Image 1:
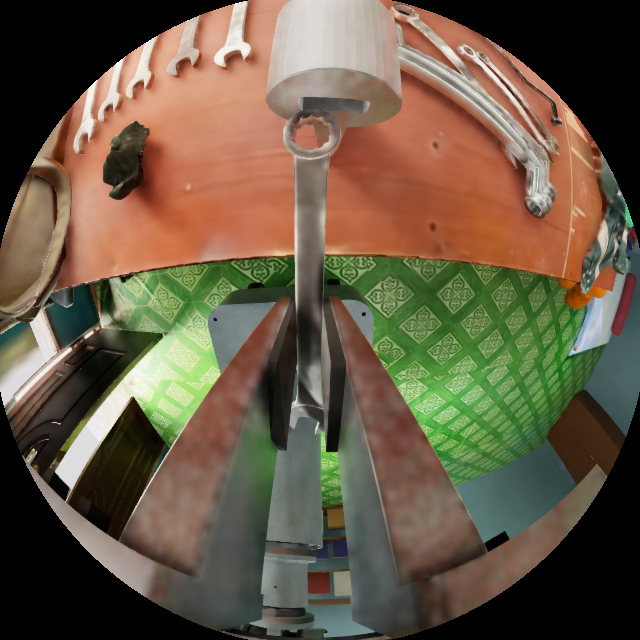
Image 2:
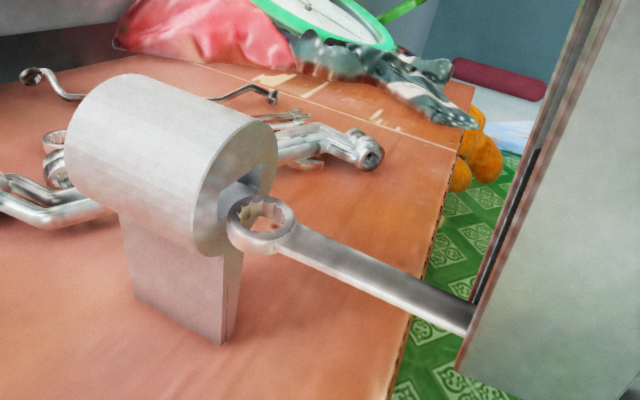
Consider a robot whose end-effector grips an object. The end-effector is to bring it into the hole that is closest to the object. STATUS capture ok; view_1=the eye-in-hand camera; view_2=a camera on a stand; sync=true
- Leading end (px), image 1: x=312, y=111
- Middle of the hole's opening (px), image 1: x=333, y=104
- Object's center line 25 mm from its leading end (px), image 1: x=310, y=174
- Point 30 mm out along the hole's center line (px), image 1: x=331, y=182
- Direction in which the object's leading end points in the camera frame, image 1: [0.02, -0.90, -0.44]
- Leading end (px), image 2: x=232, y=210
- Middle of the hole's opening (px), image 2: x=241, y=191
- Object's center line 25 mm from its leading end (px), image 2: x=306, y=245
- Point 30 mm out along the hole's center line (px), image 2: x=327, y=229
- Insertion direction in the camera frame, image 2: [-0.89, -0.38, 0.26]
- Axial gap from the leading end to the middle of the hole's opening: 2.1 mm
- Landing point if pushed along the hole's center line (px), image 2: x=227, y=208
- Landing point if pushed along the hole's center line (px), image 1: x=313, y=107
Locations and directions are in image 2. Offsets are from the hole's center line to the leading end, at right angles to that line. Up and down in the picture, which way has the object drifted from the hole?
Down
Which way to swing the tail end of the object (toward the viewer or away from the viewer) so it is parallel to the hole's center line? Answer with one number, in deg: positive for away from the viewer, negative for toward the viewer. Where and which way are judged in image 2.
-1
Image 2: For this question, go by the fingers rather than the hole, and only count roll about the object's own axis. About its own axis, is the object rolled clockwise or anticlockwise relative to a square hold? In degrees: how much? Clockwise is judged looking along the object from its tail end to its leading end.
7° anticlockwise
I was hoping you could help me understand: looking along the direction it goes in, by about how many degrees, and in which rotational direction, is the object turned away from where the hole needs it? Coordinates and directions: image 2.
6° counterclockwise
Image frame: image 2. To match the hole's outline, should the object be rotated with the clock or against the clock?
with
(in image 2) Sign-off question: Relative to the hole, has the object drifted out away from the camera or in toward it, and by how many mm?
In toward the camera, 3.7 mm
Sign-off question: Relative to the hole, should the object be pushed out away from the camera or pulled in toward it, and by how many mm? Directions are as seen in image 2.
Out away from the camera, 3.7 mm
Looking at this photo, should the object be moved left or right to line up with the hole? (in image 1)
It should be moved right.
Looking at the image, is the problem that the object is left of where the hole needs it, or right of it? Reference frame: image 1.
It's left of it.
